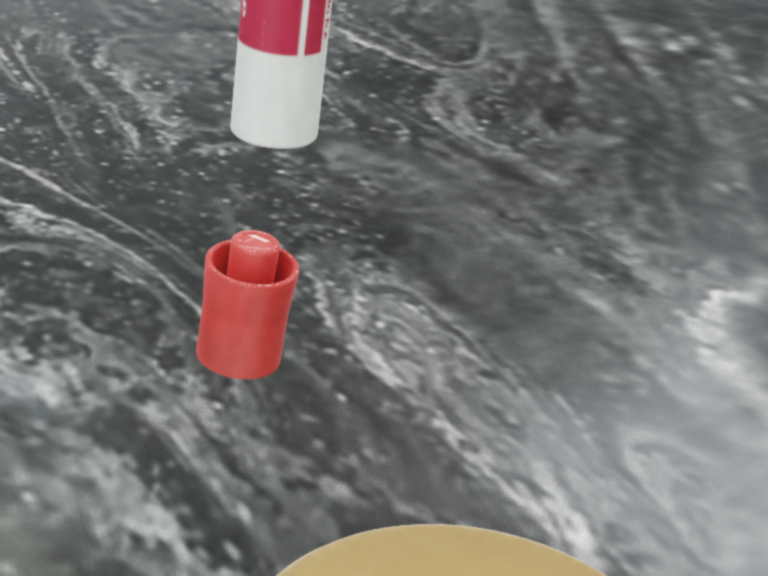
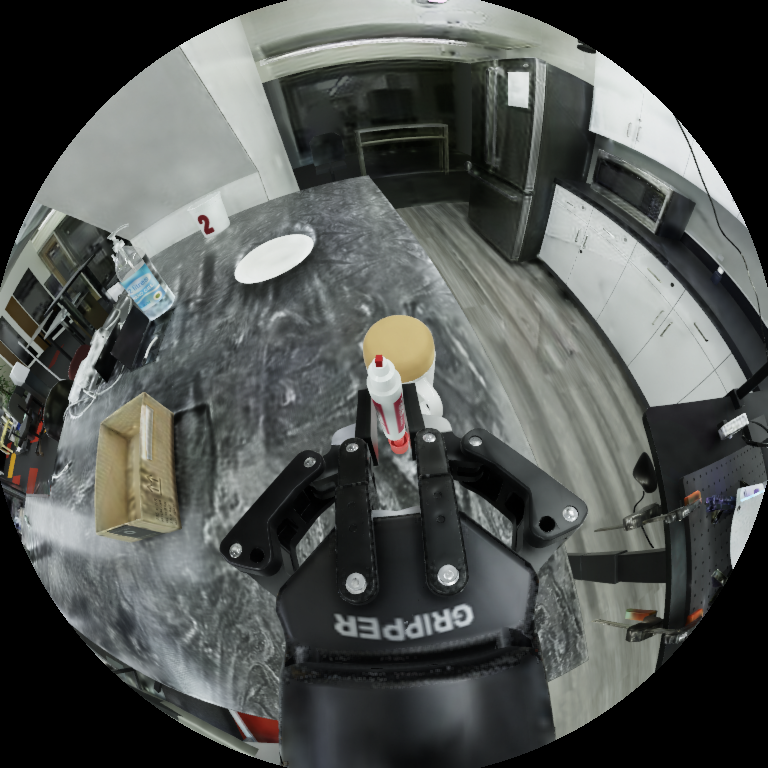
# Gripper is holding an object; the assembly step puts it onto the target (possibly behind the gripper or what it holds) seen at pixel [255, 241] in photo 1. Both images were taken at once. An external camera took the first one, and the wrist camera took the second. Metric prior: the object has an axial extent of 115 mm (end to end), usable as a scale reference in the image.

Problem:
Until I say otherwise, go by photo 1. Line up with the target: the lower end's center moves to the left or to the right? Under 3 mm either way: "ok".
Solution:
ok

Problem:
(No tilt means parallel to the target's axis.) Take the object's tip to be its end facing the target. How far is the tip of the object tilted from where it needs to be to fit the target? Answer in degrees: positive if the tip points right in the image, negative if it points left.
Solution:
+3°

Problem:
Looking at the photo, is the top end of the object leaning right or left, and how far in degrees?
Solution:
Left, 3°

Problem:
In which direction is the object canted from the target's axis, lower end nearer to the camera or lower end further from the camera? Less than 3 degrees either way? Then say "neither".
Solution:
Nearer

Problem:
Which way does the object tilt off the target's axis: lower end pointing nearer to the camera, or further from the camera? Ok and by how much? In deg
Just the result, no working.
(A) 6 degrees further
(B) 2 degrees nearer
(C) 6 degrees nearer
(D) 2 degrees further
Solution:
C

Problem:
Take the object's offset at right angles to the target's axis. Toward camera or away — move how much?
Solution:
3.6 mm toward the camera.

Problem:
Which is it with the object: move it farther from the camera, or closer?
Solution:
Move it closer to the camera, 3.6 mm.
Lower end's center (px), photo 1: (273, 133)
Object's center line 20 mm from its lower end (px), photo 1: (283, 35)
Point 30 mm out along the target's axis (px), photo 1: (277, 105)
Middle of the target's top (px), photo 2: (398, 436)
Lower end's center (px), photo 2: (394, 430)
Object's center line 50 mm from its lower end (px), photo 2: (390, 409)
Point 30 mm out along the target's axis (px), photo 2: (395, 422)
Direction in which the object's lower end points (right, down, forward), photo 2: [0.09, 0.42, 0.90]
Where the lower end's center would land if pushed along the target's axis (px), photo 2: (396, 439)
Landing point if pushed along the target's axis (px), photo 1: (258, 232)
